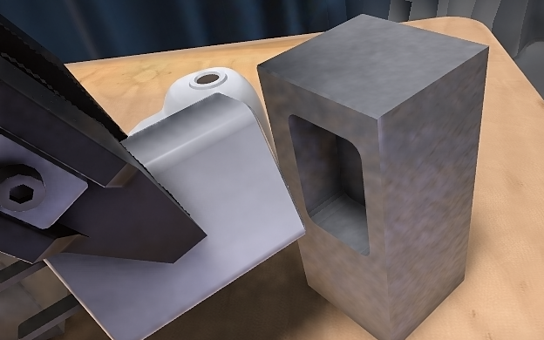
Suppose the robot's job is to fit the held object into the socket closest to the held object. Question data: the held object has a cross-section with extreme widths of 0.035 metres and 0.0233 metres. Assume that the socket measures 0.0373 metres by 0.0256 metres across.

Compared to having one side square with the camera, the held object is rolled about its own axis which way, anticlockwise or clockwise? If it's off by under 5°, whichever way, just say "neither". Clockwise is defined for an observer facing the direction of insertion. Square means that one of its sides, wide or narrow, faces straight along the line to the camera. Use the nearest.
clockwise
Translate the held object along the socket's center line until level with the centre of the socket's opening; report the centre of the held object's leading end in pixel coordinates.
[303, 138]
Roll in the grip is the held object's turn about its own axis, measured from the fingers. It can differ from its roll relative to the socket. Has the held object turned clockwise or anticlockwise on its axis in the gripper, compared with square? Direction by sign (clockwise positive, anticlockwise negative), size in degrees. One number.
-14.8
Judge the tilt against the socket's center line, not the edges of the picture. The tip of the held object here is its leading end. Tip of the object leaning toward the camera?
Yes
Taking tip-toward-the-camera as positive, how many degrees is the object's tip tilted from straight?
9.7 degrees
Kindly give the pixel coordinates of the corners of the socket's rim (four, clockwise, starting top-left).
[285, 110], [360, 146], [370, 260], [308, 219]
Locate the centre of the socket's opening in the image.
[329, 188]
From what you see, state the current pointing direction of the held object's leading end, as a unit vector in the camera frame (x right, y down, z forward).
[0.80, -0.52, 0.31]
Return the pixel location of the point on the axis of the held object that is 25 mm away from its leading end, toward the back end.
[169, 217]
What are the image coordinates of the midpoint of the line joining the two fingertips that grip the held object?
[183, 223]
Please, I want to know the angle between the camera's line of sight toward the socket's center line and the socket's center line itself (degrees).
61.6°
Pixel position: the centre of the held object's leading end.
[264, 162]
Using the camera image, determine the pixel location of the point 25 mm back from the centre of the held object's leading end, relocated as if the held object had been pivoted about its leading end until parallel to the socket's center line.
[172, 218]
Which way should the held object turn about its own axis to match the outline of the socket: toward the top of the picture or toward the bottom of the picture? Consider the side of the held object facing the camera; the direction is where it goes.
down
